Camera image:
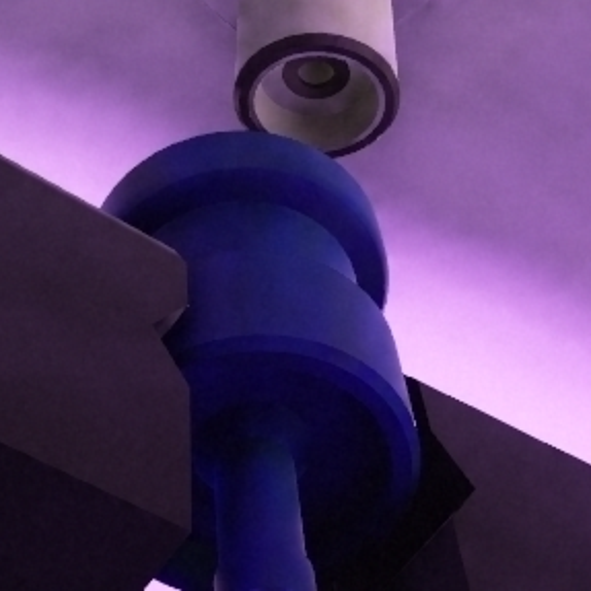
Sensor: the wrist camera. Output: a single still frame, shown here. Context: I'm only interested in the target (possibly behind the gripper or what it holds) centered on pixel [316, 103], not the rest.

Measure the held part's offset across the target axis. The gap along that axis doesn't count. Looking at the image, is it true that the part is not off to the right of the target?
Yes

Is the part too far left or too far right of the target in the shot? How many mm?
Left, 4 mm

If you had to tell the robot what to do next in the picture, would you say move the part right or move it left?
I'd say move it right.

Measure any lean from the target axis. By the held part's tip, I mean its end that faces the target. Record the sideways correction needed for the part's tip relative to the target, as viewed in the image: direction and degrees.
Right, 5°

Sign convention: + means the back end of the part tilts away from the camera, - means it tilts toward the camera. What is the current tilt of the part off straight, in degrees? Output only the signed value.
-14

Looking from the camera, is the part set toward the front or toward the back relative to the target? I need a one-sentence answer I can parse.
It is set toward the back.

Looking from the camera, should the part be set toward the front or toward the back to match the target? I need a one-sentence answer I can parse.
It should be set toward the front.

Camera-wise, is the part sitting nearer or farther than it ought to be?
farther
